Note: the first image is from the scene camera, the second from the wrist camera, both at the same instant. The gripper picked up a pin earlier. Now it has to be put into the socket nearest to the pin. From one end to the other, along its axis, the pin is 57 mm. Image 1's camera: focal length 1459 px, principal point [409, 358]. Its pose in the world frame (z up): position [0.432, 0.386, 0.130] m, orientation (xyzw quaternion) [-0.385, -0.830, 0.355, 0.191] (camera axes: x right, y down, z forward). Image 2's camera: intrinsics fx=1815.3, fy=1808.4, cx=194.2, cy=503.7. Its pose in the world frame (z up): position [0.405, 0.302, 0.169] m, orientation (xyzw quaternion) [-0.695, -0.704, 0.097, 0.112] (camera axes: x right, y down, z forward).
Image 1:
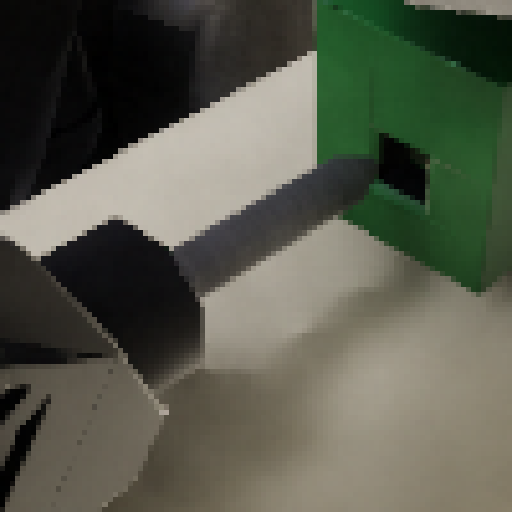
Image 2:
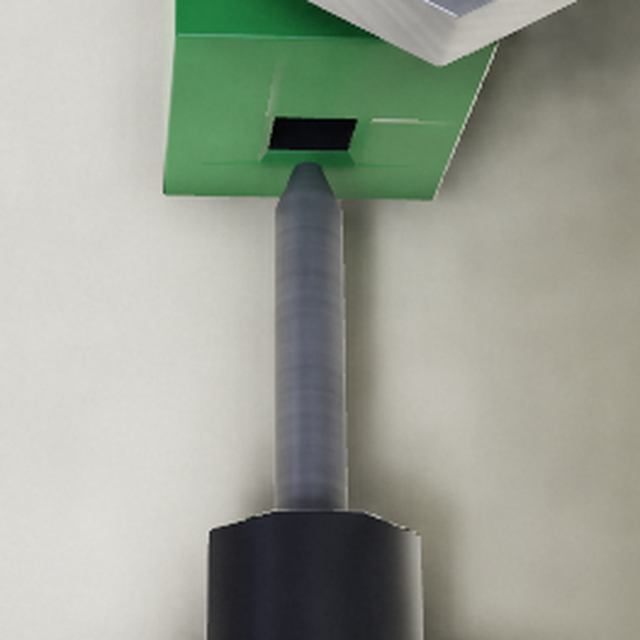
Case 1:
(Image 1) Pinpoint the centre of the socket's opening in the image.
[400, 171]
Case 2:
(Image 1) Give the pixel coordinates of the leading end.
[373, 164]
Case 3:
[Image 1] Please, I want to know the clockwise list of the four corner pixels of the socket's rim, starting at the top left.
[376, 133], [425, 157], [423, 209], [375, 185]
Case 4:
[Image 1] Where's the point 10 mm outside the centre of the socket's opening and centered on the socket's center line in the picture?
[333, 218]
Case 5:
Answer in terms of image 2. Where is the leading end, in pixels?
[307, 165]
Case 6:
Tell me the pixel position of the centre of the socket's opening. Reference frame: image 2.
[312, 139]
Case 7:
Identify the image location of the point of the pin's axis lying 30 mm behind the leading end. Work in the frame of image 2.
[311, 552]
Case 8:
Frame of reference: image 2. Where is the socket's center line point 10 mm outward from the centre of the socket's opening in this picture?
[313, 261]
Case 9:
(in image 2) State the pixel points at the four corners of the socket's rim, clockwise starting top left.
[274, 118], [358, 120], [349, 159], [269, 157]
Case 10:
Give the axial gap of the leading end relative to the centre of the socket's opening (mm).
3 mm
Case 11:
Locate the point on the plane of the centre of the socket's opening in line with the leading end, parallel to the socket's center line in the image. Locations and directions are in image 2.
[307, 123]
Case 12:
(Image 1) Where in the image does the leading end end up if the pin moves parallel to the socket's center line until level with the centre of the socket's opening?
[396, 148]
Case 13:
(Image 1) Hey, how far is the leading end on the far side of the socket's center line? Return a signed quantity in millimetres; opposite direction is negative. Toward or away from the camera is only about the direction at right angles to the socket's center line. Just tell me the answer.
-1
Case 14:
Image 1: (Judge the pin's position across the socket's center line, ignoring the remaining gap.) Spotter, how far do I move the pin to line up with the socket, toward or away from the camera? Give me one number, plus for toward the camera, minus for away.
-1 mm
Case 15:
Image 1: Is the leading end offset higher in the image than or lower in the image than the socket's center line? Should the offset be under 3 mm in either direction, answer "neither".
neither
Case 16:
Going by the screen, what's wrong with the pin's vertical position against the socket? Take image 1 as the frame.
It's high
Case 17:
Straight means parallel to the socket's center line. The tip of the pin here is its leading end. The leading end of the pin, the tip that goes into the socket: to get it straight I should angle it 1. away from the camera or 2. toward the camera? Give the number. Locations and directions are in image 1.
2
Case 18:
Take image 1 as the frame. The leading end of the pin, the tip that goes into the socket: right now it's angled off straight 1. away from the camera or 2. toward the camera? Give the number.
1
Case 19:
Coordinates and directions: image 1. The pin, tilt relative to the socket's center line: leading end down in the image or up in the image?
Down
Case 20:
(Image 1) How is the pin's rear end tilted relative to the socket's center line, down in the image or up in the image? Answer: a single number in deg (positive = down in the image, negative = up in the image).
-3
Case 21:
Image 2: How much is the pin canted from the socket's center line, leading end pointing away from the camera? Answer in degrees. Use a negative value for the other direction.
4
